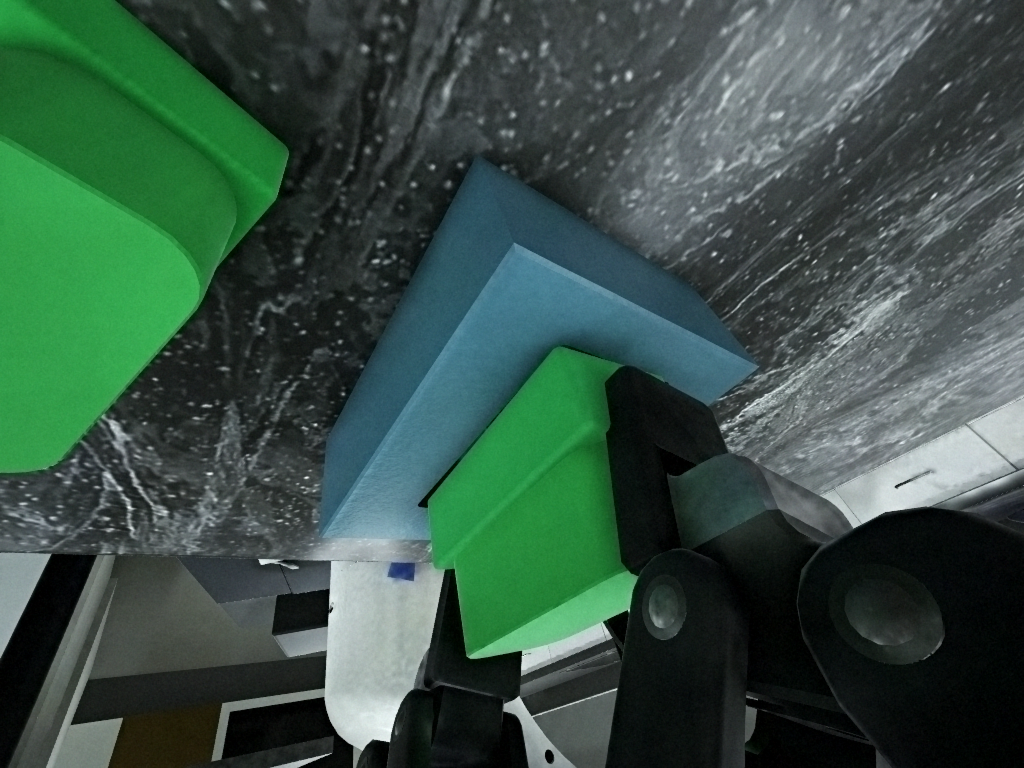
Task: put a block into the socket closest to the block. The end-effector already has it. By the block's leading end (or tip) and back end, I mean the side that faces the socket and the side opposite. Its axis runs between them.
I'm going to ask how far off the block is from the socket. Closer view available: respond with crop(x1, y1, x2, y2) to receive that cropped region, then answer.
crop(180, 100, 770, 690)
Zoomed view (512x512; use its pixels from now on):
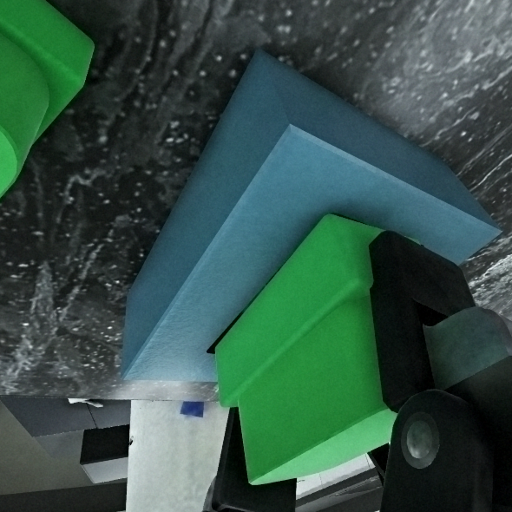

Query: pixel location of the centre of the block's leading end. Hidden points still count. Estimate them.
(306, 299)

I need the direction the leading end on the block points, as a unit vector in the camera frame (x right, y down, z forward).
[-0.22, -0.75, 0.62]

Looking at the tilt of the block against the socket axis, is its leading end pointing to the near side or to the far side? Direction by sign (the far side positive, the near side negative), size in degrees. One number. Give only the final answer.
-1

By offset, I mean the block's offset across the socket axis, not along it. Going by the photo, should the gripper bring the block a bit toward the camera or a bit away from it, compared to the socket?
A bit away from the camera, 3.8 mm.

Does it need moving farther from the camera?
Yes.

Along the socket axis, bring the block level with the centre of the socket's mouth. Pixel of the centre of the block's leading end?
(305, 297)

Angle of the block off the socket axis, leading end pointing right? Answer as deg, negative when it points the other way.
0

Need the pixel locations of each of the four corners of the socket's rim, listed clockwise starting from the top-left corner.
(330, 210), (426, 246), (292, 359), (204, 353)

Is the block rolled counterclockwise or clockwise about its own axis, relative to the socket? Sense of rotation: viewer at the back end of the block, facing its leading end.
counterclockwise

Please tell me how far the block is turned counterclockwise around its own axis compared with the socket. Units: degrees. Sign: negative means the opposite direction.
3

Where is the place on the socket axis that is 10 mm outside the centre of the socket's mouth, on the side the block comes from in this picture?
(315, 334)

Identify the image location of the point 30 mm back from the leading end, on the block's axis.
(338, 406)

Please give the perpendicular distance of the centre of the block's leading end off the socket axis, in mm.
3.8 mm
